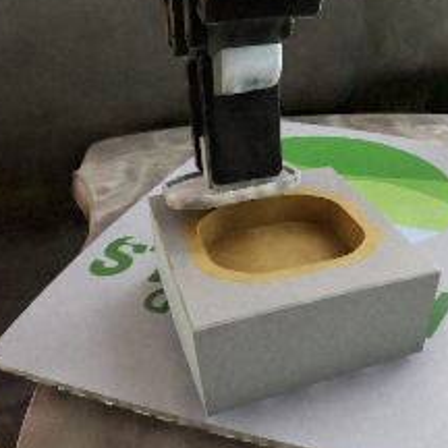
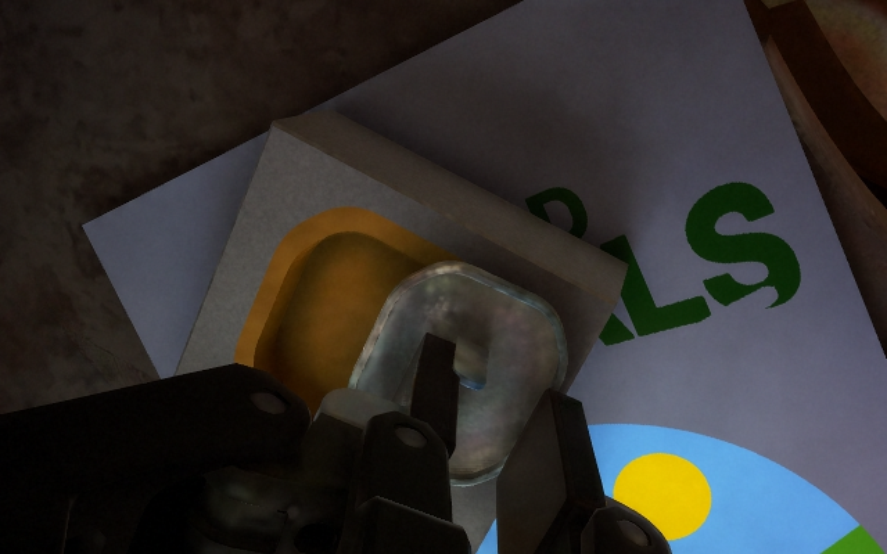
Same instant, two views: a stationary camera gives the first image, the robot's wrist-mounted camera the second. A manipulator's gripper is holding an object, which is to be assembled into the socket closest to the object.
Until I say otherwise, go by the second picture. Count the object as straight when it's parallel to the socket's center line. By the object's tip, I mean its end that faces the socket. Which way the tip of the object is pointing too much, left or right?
It points too much to the left.

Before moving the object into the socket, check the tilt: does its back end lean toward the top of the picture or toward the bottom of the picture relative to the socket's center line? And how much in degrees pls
3° down

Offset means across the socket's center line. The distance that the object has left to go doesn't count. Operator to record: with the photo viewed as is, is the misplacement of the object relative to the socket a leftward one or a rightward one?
Rightward

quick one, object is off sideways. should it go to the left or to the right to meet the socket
to the left
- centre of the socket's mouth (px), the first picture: (280, 228)
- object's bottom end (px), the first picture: (230, 187)
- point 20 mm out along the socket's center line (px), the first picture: (281, 163)
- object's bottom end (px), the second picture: (456, 372)
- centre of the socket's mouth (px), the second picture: (360, 355)
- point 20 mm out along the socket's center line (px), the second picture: (321, 393)
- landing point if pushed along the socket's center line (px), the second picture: (464, 361)
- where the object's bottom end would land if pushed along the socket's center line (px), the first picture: (231, 206)

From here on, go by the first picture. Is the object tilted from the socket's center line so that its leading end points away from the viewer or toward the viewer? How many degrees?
10° toward

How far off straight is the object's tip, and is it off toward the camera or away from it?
10°, toward the camera
